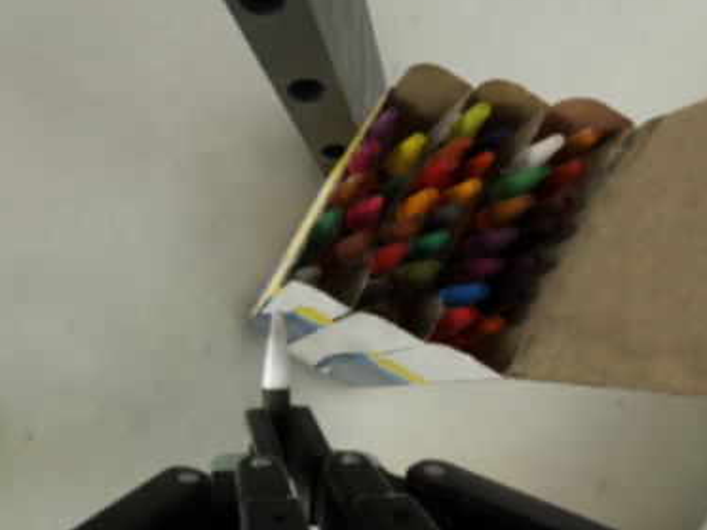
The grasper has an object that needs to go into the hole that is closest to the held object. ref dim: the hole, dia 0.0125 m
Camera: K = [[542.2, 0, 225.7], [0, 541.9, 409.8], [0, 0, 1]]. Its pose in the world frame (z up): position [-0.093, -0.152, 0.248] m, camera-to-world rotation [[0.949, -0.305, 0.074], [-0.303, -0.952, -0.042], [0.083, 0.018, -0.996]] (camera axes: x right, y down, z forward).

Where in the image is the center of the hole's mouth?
[306, 91]

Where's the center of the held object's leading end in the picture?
[277, 309]

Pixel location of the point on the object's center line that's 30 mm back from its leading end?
[276, 403]

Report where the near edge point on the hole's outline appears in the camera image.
[308, 79]

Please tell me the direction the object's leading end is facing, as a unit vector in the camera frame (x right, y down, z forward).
[0.00, -0.99, -0.14]

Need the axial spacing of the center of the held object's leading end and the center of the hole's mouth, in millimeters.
72.5 mm

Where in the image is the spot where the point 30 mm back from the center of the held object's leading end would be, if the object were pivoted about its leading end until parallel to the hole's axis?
[265, 403]

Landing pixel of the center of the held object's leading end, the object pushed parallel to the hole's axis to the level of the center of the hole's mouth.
[307, 81]

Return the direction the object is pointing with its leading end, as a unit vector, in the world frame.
[0.29, 0.95, 0.12]

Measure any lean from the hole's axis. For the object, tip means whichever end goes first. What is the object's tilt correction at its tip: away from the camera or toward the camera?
The tip needs 8° away from the camera.

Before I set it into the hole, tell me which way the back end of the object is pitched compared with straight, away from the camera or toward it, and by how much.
Away from the camera by 8°

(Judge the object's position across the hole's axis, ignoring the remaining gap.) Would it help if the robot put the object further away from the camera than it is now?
Yes

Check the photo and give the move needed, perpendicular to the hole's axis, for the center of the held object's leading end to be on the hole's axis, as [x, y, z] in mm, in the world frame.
[0.8, -0.4, -5.0]

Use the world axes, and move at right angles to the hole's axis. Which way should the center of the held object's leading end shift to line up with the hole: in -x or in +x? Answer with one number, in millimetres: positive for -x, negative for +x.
-0.8

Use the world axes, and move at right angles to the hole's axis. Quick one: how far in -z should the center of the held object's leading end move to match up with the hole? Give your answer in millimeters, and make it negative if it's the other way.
5.0

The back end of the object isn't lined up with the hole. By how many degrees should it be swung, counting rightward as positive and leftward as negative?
-7°

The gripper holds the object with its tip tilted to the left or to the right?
The tip is tilted to the left.
